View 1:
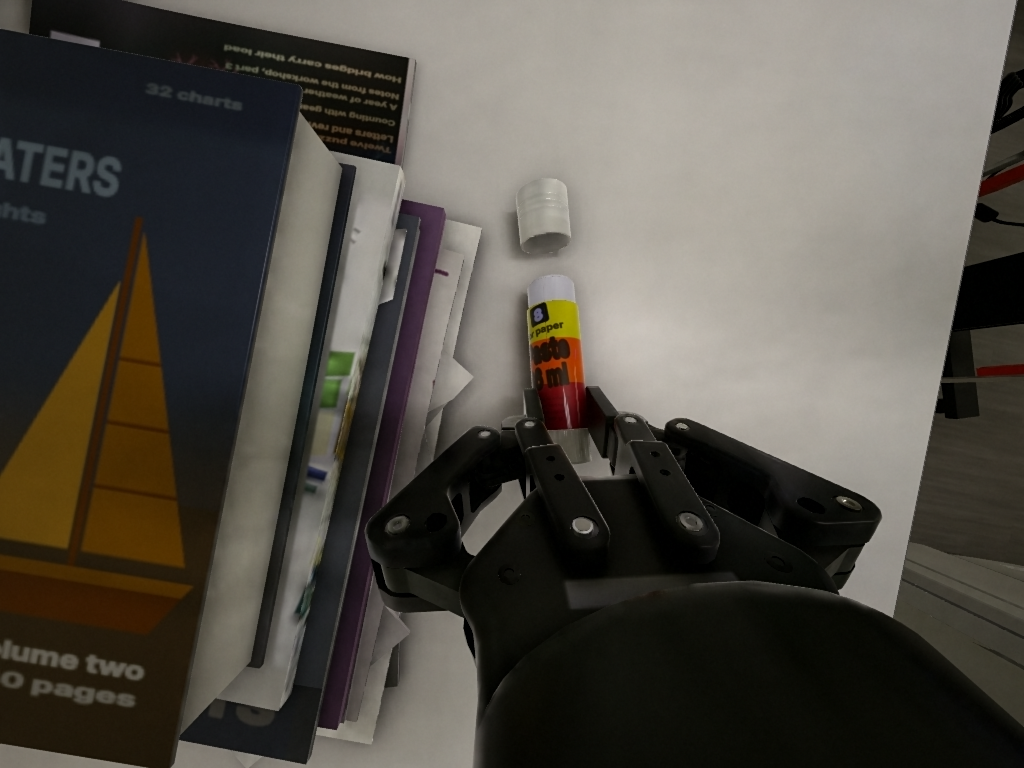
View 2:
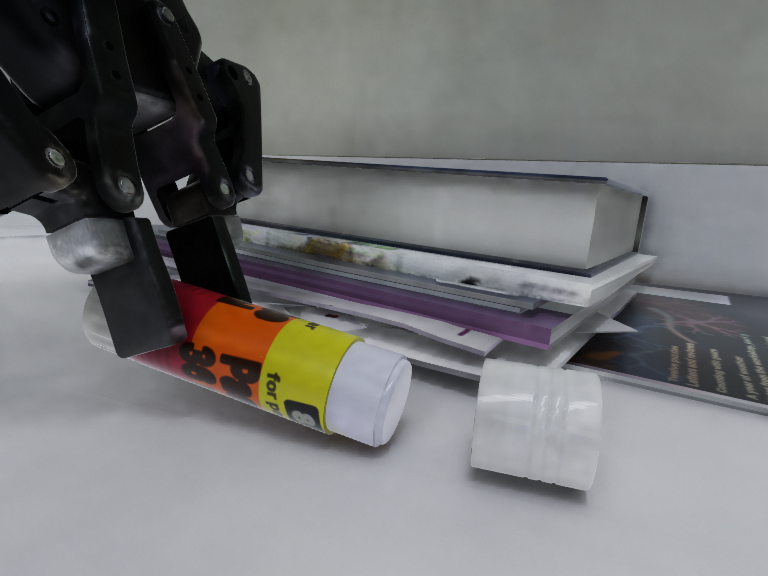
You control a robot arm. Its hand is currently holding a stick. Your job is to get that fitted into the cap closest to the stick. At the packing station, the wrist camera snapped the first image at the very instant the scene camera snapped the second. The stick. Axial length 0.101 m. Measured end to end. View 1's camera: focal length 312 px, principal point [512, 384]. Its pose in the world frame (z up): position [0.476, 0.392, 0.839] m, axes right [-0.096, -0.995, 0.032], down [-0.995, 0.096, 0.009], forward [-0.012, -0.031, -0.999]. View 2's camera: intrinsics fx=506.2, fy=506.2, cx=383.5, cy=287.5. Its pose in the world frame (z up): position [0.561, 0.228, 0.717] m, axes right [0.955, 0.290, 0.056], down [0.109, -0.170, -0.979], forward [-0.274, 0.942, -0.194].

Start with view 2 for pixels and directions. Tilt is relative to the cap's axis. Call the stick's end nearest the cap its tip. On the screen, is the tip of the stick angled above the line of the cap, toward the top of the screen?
No
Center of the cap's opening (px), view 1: [545, 244]
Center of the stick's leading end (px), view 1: [550, 283]
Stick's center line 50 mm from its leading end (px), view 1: [556, 368]
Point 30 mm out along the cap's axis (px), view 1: [550, 295]
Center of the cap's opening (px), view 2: [479, 411]
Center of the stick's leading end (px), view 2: [397, 403]
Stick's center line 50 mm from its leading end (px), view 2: [247, 351]
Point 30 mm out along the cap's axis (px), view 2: [374, 392]
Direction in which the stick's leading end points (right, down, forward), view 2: [0.92, 0.26, -0.28]
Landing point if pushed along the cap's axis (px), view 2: [478, 417]
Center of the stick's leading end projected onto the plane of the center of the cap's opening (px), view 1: [546, 245]
